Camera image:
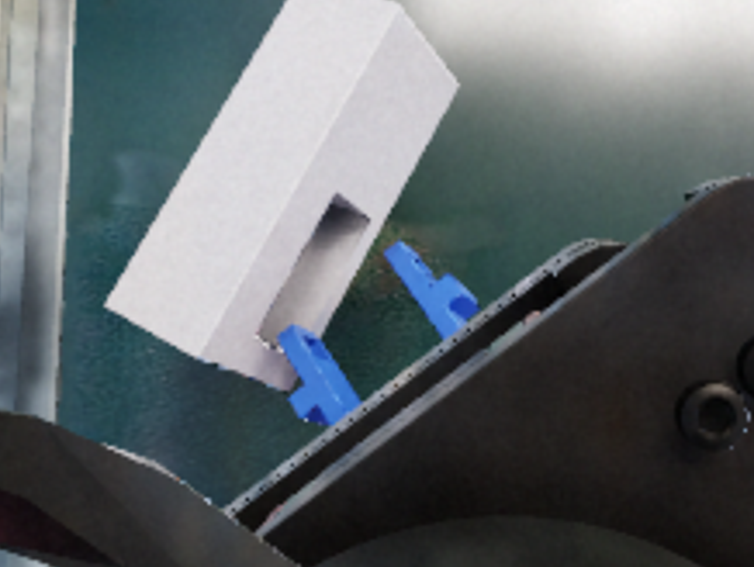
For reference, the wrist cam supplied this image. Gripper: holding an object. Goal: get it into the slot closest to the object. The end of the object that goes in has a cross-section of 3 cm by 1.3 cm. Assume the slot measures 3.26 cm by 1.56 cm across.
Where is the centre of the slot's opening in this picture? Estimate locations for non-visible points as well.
(315,276)
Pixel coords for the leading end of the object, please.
(347,293)
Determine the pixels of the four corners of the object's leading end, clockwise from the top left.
(273,334), (397,237), (417,254), (299,345)
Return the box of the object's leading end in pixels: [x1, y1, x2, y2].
[273, 237, 417, 345]
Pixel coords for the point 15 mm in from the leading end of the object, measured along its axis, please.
(387,352)
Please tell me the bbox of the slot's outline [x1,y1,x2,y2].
[252, 190, 371, 358]
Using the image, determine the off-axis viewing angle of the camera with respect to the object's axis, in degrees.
65°
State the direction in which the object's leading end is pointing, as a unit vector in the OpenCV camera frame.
[-0.57, -0.74, 0.35]
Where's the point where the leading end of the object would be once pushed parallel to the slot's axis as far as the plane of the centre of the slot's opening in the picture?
(314,277)
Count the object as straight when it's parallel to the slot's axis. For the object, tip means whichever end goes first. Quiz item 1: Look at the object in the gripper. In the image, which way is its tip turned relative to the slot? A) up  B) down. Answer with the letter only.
A
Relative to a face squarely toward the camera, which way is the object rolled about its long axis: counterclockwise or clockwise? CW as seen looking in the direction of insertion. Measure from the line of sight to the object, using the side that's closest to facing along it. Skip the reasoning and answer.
Counterclockwise
